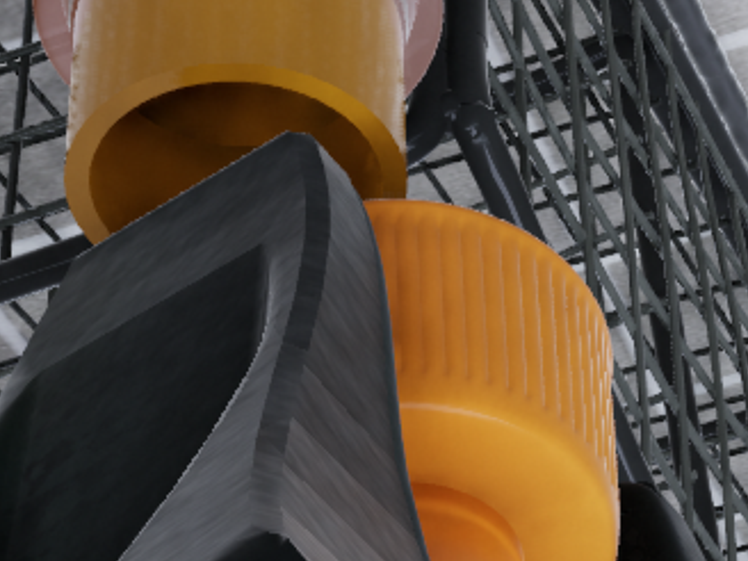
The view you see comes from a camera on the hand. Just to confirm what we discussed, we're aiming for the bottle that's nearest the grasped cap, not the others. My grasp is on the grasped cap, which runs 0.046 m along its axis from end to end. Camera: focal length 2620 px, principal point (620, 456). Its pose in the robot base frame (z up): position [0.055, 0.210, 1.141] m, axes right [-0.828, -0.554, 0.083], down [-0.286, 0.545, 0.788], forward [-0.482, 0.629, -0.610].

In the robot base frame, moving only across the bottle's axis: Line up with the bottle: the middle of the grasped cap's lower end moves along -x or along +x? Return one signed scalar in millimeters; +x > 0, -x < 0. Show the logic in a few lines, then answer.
Move right ≈ -11.0 mm, along [-0.87, -0.49, 0.00]
Move to the far side ≈ -3.9 mm, along [-0.49, 0.87, 0.00]
x: -11.0 × -0.87 + -3.9 × -0.49 = 11.5 mm
Answer: 11.5
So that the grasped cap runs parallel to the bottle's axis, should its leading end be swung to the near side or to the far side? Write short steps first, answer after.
If it were straight, the grasped cap would be seen about 50° from end-on
It's seen about 41° from end-on
Its back end leans 50 - 41 = 9° to the near side, so its leading end points to the far side
Answer: Near side
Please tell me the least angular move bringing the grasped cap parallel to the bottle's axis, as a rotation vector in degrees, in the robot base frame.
[-8, -4, 0]
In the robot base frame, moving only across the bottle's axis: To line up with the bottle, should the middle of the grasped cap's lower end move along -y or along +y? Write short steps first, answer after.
Move right ≈ -11.0 mm, along [-0.87, -0.49, 0.00]
Move to the far side ≈ -3.9 mm, along [-0.49, 0.87, 0.00]
y: -11.0 × -0.49 + -3.9 × 0.87 = 2.0 mm
Answer: +y
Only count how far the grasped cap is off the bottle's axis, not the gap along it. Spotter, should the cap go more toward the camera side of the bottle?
Yes
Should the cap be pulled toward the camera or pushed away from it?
pulled
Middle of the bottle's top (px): (238, 187)
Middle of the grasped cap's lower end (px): (392, 370)
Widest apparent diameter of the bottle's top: 345 px
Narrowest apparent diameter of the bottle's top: 236 px
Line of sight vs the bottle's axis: 46°
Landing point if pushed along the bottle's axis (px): (386, 222)
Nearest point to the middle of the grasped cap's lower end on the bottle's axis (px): (236, 336)
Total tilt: 9°
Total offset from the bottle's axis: 11.6 mm
